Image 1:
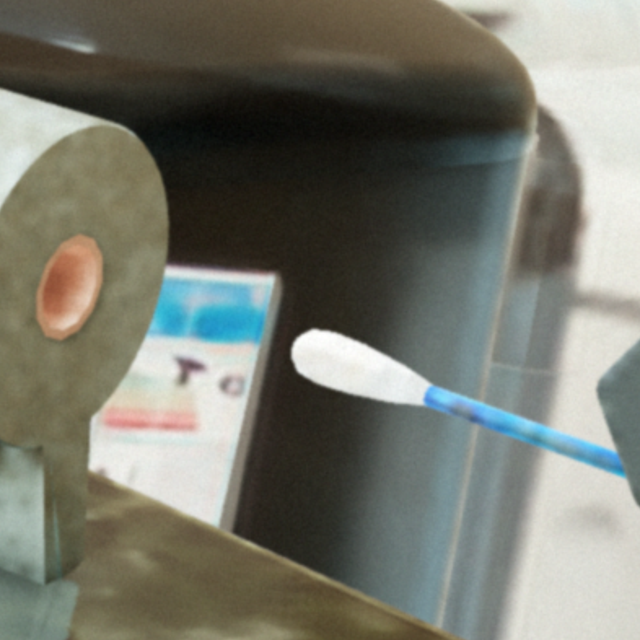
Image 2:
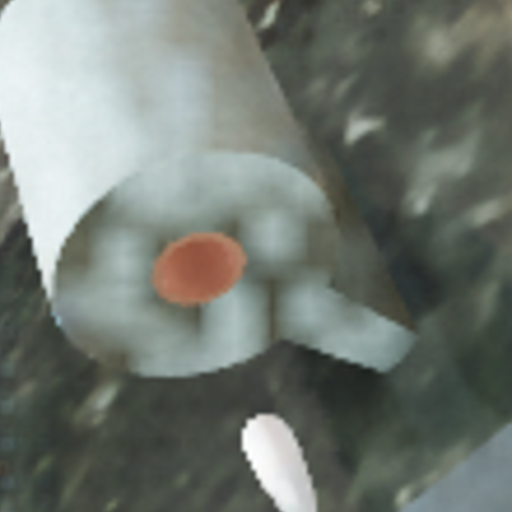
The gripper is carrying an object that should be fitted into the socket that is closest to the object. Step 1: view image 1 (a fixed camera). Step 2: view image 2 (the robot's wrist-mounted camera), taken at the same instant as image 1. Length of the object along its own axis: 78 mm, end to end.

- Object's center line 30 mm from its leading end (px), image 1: (542,436)
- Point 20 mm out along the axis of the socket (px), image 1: (214,336)
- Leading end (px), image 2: (258,422)
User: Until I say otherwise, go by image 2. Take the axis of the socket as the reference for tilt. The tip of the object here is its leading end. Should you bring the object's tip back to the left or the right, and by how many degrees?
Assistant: The right, 4°
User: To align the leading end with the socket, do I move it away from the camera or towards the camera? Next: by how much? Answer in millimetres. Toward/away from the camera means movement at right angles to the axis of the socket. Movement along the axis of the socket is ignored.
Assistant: Away, 2 mm
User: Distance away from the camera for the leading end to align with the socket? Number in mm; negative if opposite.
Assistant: 2
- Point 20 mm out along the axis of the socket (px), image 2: (238,375)
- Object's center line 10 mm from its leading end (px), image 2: (287,482)
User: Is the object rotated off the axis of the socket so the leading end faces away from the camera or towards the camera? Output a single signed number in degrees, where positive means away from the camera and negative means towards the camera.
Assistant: -1
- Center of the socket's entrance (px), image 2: (198,269)
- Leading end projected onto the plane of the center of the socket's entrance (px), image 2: (197,258)
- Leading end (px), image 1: (295,346)
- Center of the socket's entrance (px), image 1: (69,287)
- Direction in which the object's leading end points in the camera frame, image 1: [-0.82, -0.29, 0.49]
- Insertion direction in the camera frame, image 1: [-0.79, -0.25, 0.55]
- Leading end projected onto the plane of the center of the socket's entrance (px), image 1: (77,273)
